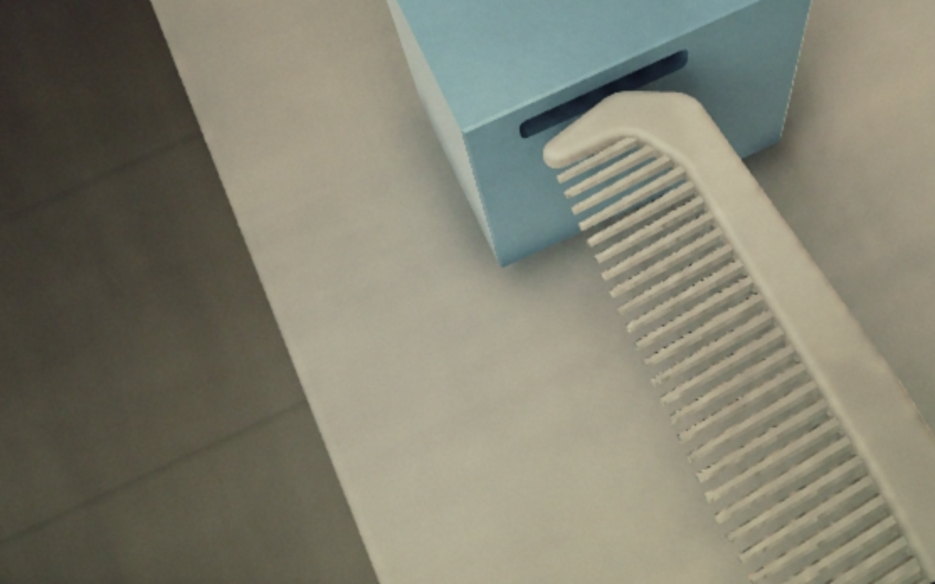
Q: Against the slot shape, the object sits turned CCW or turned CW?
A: CW

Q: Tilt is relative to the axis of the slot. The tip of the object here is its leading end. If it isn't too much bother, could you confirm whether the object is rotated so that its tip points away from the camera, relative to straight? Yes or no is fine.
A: Yes

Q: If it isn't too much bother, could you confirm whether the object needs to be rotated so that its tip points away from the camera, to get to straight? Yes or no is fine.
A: No

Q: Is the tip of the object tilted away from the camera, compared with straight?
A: Yes

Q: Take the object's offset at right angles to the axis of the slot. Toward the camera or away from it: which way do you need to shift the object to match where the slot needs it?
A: Away

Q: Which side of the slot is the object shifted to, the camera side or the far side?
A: The camera side, 2.8 mm.
